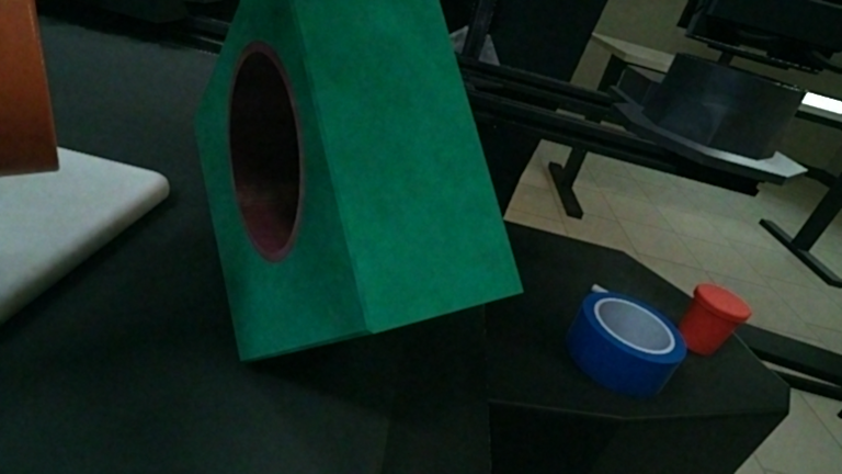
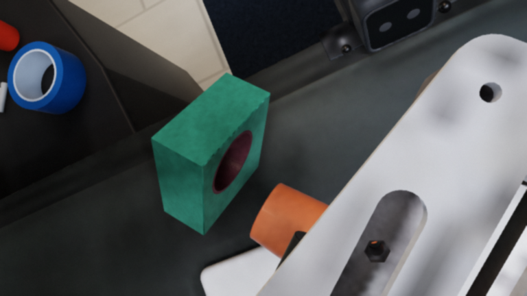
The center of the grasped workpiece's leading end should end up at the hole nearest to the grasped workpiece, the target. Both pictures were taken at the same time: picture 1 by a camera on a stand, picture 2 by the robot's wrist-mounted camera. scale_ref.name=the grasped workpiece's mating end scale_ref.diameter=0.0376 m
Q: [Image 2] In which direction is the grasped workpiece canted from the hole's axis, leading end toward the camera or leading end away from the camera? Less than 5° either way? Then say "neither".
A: neither
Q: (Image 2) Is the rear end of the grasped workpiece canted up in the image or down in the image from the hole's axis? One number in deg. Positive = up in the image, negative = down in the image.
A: -1
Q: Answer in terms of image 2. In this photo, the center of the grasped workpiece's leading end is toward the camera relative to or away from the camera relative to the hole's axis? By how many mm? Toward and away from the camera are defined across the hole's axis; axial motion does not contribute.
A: toward, 8.1 mm
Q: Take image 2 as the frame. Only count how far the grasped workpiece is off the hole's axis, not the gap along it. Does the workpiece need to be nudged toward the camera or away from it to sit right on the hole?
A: Away from it
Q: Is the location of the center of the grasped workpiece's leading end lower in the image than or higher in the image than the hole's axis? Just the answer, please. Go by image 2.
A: lower
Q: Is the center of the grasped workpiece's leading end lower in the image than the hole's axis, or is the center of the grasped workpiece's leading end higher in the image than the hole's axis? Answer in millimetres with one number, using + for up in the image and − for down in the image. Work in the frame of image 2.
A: -14.9
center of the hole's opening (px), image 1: [259, 155]
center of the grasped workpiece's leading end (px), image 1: [45, 68]
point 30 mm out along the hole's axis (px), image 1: [78, 159]
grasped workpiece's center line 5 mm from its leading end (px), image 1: [6, 66]
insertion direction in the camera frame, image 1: [0.80, -0.12, 0.59]
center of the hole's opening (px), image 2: [233, 162]
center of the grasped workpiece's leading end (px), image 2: [265, 209]
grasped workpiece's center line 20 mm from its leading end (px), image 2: [297, 228]
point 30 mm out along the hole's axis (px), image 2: [276, 185]
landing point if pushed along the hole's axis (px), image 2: [217, 182]
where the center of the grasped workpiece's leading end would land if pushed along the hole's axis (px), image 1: [241, 82]
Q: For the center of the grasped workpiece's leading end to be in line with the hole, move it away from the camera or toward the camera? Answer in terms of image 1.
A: toward
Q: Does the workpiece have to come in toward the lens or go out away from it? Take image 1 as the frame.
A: in
